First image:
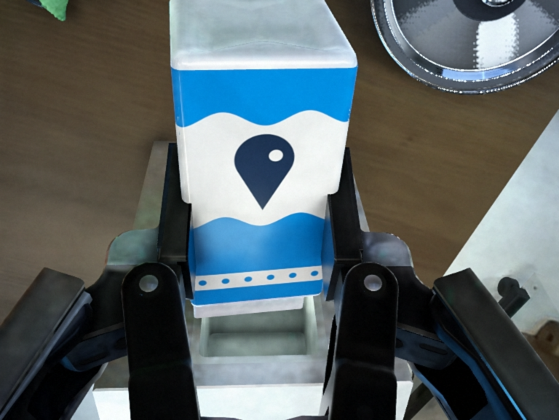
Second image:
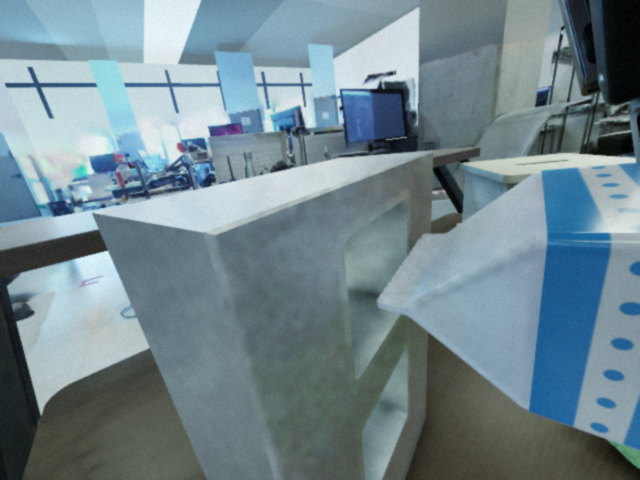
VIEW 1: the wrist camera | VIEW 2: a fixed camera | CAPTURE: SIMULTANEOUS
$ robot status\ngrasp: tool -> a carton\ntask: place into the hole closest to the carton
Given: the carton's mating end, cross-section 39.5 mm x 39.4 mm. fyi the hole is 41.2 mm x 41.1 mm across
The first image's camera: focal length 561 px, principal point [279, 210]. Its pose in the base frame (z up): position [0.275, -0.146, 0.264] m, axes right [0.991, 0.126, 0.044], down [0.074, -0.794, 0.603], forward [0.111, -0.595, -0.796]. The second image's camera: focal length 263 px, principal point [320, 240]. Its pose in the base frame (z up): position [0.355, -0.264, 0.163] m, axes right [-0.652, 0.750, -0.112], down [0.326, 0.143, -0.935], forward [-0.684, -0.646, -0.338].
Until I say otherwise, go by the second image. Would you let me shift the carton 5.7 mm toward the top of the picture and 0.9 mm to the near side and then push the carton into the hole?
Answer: No. That move goes the wrong way. Swing the carton's back end 3 degrees toward the bottom of the picture and 3 degrees to the far side, pivoting on its leading end. Twist it 6 degrees clockwise, as seen from its back end. Move the carton 5.7 mm toward the bottom of the picture and 0.9 mm to the near side. Then push it straight in.

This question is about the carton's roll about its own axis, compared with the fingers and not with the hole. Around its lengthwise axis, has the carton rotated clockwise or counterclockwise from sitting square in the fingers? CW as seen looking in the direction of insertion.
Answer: counterclockwise
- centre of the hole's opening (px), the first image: [258, 310]
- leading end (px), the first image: [248, 311]
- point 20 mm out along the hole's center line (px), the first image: [259, 270]
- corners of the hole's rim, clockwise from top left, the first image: [205, 271], [309, 270], [321, 354], [198, 357]
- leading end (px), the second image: [402, 264]
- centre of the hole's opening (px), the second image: [384, 281]
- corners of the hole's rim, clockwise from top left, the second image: [342, 241], [407, 197], [407, 303], [356, 383]
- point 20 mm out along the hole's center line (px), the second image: [458, 297]
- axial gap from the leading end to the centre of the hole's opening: 4.3 mm
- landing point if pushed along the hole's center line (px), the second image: [388, 262]
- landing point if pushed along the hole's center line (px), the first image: [248, 319]
